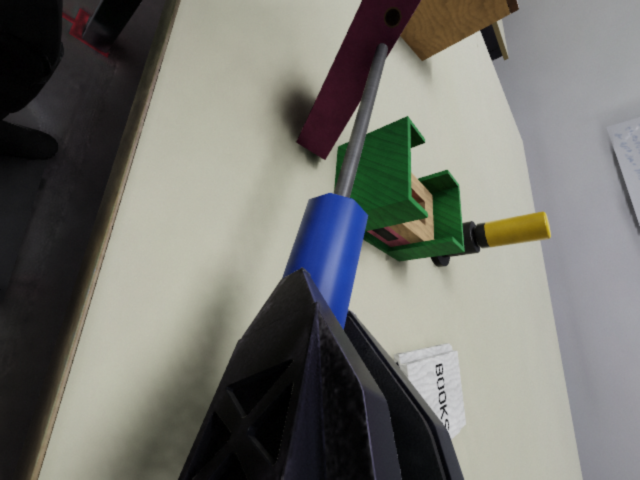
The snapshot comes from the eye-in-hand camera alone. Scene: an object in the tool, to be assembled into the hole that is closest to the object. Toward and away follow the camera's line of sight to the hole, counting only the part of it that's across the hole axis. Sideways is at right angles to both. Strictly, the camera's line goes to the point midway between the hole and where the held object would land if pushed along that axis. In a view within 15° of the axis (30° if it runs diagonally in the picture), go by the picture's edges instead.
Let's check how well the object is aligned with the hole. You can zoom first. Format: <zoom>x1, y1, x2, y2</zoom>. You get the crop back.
<zoom>330, 0, 450, 120</zoom>
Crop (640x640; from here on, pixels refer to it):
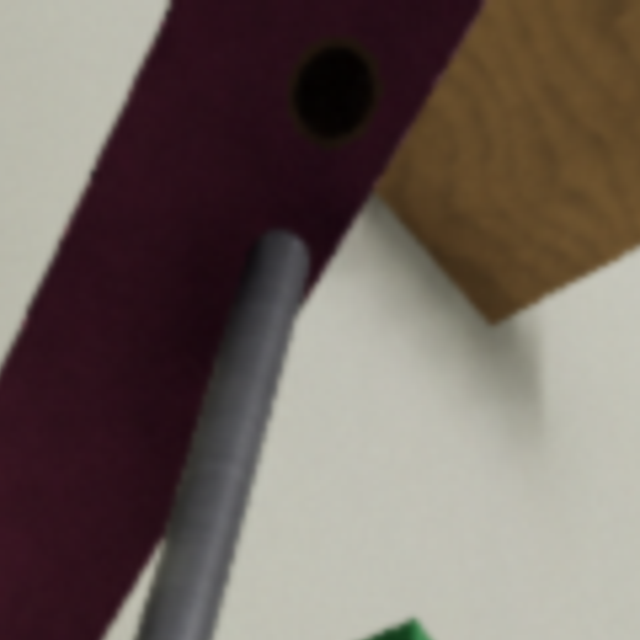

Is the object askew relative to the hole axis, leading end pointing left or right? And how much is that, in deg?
8° left

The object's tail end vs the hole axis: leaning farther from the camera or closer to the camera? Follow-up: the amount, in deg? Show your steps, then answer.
Leading end at (281, 250)
30 mm back along its center line: (208, 515)
If it were straight, that would be at (174, 434)
The difference has a component of 50.4 px farther from the camera
At about 16.35 px/mm, that's 50.4 / 16.35 = 3.1 mm
Its tail end leans asin(3.1 / 30) = 6° that way, so its leading end points closer to the camera
Answer: 6° farther

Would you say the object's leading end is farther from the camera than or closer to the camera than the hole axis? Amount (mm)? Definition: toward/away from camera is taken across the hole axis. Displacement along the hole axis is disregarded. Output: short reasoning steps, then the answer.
Leading end at (281, 250), hole at (333, 93)
Gap along the axis ≈ 1.5 mm
Pushed straight in, it lands at (285, 242)
Its miss has a component of 148.6 px farther from the camera
Scale that way ≈ 16.59 px/mm
Offset = 148.6 / 16.59 = 9.0 mm
Answer: 9.0 mm farther

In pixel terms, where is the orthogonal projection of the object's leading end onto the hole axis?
(329, 100)
